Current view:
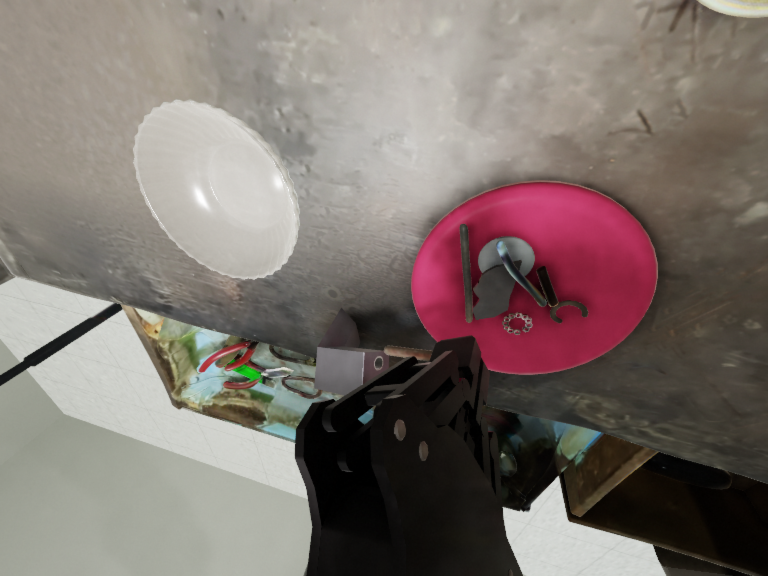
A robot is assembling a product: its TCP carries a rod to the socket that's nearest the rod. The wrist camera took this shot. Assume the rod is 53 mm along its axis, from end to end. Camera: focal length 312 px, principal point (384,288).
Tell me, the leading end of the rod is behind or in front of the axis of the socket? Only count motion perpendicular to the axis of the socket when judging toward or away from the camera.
in front

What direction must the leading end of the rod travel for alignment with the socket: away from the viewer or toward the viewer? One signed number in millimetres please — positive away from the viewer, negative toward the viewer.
8.7

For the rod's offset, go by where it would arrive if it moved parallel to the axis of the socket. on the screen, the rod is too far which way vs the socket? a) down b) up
b

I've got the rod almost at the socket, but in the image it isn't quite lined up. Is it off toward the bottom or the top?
top

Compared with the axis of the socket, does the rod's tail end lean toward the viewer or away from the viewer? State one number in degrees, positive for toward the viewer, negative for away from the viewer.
8
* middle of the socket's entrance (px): (378,363)
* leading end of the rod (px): (385,349)
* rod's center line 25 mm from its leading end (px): (422,354)
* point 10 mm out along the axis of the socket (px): (393,365)
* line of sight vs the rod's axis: 45 deg
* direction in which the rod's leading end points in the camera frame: [-0.70, 0.05, 0.71]
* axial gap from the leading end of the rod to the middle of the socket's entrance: 10.0 mm
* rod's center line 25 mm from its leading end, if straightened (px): (426,354)
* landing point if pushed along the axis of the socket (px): (370,348)
